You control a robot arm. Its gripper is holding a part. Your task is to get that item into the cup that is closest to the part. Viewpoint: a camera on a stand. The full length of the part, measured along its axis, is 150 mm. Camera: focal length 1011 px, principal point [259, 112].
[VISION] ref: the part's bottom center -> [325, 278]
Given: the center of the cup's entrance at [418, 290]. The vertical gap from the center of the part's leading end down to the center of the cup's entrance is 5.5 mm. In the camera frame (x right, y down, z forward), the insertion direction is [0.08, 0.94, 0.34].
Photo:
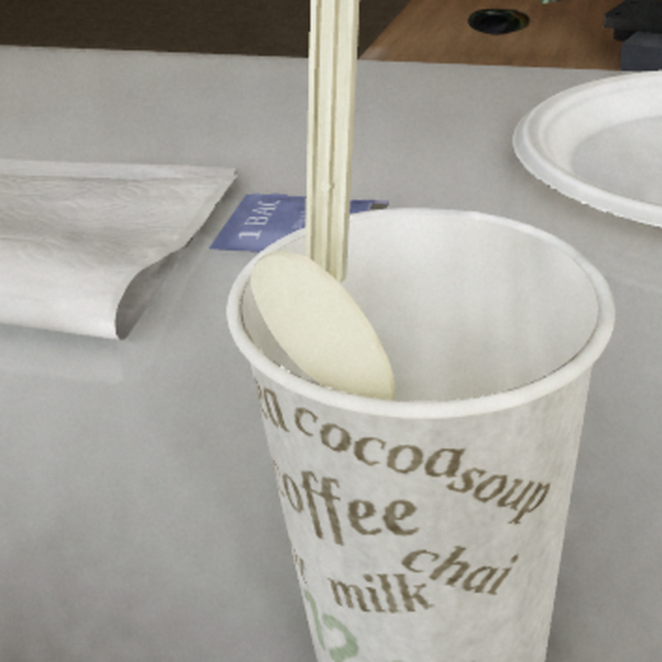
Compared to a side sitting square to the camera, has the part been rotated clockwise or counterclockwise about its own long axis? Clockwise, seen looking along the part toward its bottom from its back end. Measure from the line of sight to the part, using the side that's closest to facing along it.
Clockwise
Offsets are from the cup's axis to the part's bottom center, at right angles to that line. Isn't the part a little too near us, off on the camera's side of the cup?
Yes
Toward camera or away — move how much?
2.8 mm away from the camera.
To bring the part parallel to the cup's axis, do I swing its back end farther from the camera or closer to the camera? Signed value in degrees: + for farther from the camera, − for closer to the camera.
-9.4
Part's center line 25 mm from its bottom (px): [328, 173]
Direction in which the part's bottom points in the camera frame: [-0.02, 0.98, 0.20]
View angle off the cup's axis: 59.5 deg
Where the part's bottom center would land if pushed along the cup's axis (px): [326, 299]
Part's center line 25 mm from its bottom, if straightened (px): [318, 179]
